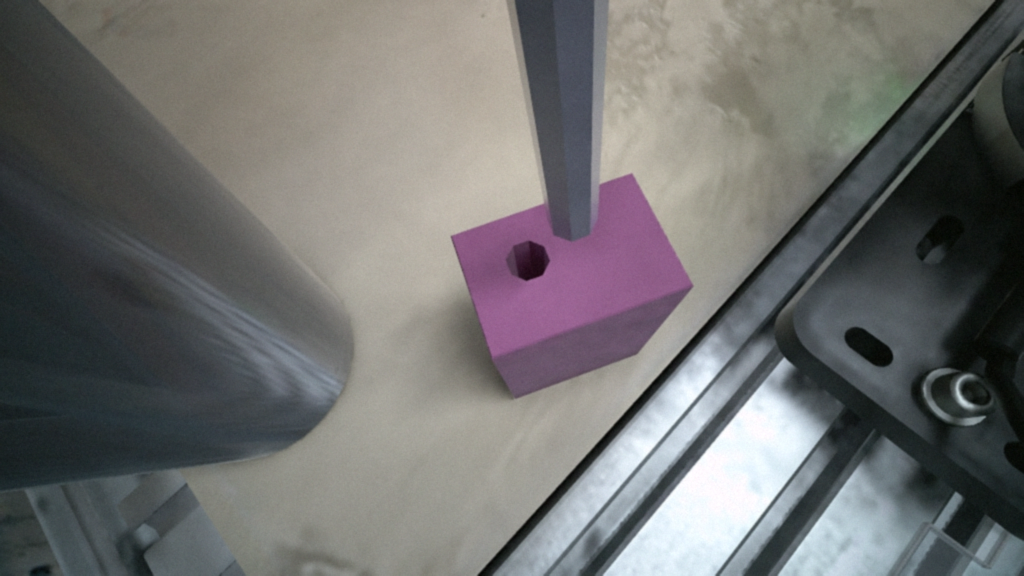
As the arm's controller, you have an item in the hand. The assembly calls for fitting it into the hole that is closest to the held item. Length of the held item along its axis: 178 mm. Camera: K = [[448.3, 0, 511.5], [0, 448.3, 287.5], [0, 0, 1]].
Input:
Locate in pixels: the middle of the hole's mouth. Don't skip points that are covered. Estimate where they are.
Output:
(527, 260)
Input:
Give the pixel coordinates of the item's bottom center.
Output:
(572, 220)
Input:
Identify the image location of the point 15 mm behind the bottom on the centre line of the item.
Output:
(568, 162)
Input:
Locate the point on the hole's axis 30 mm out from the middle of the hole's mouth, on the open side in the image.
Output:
(516, 162)
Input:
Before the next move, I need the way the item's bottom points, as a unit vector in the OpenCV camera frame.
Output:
[0.16, 0.30, 0.94]
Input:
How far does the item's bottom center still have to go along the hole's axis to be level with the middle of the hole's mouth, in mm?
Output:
19 mm
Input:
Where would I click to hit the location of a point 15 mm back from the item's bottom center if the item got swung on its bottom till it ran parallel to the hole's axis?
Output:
(578, 155)
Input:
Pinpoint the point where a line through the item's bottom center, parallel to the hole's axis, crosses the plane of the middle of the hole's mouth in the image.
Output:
(567, 272)
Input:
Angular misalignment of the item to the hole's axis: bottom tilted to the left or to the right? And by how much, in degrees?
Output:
4° right
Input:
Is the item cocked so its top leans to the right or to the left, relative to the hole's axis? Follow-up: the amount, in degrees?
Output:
4° left
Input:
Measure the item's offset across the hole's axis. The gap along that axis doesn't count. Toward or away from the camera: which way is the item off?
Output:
Toward the camera
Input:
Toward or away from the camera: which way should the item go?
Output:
Away from the camera
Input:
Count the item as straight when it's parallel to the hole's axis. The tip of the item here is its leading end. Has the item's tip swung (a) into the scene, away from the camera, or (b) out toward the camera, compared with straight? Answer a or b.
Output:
a
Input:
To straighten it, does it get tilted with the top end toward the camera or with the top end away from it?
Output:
Top away
